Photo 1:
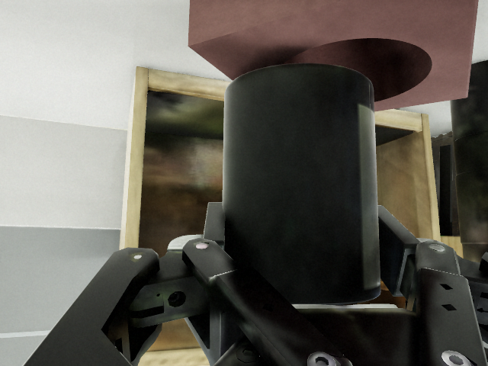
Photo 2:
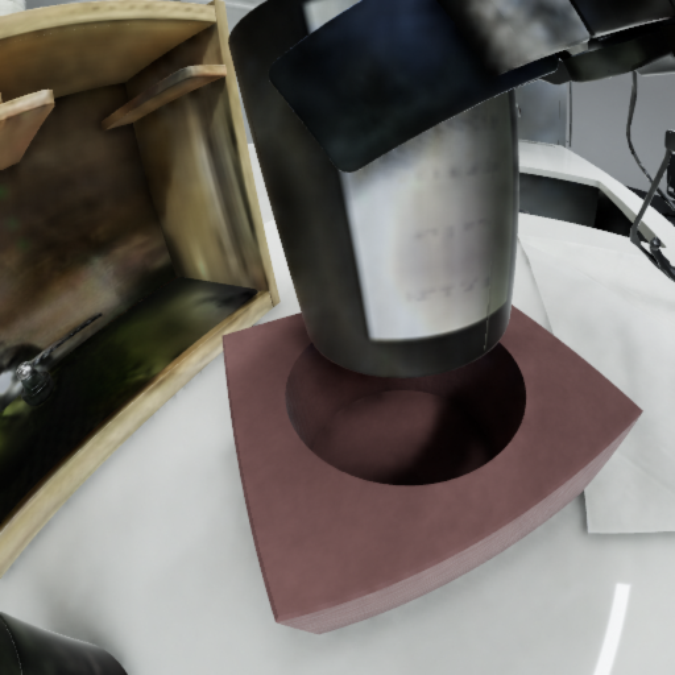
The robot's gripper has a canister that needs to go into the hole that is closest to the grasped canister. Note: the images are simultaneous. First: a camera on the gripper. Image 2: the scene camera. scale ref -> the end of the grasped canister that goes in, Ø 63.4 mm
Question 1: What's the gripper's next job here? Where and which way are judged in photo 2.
Tilt the canister's tail end 4° to the right, pivoting on its leading end. Move the canister 22.7 mm toward the viewer. Then slide it straight in.
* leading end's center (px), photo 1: (296, 90)
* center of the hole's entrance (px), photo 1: (348, 79)
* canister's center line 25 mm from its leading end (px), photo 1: (297, 147)
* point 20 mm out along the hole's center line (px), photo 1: (350, 123)
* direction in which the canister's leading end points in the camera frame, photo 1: [0.01, -1.00, 0.09]
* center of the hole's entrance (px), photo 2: (406, 375)
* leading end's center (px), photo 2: (407, 311)
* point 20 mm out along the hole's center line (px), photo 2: (408, 312)
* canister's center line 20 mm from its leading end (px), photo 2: (402, 252)
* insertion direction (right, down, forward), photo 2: [0.11, 0.80, 0.59]
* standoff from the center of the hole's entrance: 5.7 mm
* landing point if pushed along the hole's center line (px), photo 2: (407, 326)
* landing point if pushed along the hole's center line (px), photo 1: (296, 78)

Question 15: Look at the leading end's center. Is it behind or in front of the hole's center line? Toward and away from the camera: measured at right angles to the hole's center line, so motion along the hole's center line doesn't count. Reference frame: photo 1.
in front

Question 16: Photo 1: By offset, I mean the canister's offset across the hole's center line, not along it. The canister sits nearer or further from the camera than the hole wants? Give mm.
Nearer, 5.2 mm.
